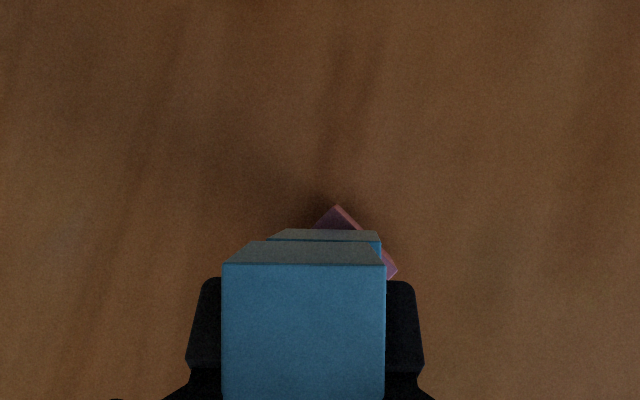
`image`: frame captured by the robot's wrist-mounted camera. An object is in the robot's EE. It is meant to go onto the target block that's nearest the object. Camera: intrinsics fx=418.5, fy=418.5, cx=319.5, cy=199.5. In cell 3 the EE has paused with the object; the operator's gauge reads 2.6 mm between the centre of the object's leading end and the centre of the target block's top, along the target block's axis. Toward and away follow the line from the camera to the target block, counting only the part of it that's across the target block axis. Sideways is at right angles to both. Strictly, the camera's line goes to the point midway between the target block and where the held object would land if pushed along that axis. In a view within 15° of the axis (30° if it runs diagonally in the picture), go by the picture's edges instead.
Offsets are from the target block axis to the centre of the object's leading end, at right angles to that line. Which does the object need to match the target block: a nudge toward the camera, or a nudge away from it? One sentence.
It needs a nudge toward the camera.

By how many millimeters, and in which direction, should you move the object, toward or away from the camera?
1.2 mm toward the camera

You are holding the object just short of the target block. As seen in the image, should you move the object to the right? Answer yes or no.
Yes

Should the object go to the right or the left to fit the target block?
It should go to the right.

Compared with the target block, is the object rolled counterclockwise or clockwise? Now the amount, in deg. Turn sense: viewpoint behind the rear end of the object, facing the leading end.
0.0°

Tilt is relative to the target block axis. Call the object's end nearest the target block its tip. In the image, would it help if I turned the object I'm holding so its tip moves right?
Yes

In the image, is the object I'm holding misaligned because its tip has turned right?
No
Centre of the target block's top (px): (321, 297)
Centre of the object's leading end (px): (309, 300)
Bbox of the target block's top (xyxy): [263, 237, 381, 358]
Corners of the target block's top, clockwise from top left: (264, 237), (381, 240), (380, 358), (263, 352)
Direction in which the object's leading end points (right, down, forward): [0.01, -0.04, 1.00]
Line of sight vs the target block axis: 14.9°
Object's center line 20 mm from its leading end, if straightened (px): (297, 324)
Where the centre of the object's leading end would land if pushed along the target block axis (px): (310, 297)
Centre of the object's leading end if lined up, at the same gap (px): (321, 300)
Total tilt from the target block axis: 4.5°
